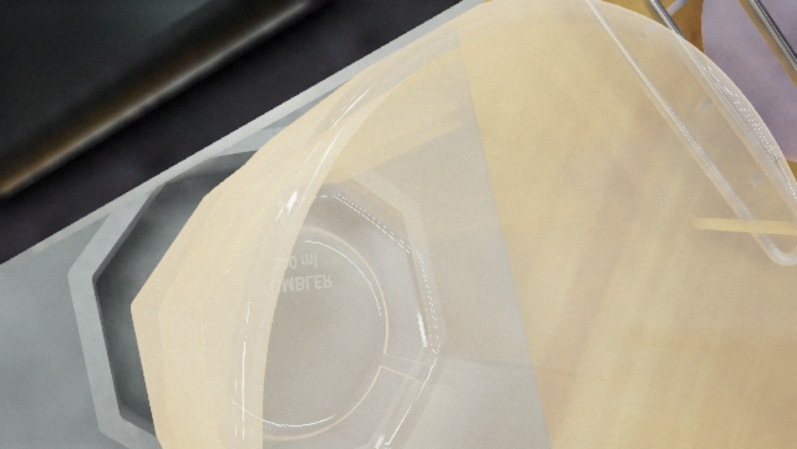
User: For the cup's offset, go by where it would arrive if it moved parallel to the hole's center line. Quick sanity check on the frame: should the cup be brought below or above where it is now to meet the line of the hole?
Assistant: Above
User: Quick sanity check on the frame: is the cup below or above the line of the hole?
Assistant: Below
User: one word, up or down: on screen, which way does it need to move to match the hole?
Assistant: up
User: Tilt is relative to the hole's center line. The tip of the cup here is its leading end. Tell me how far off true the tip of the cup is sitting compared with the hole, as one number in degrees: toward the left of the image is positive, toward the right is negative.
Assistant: 9.9°
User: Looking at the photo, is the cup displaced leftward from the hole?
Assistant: No
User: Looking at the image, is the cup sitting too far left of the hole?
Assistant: No
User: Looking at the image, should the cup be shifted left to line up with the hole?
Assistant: Yes
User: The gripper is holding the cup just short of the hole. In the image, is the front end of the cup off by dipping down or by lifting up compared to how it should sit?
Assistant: up
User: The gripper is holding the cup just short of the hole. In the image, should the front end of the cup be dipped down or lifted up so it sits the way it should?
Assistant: down
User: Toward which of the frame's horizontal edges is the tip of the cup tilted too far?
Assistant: Toward the top edge
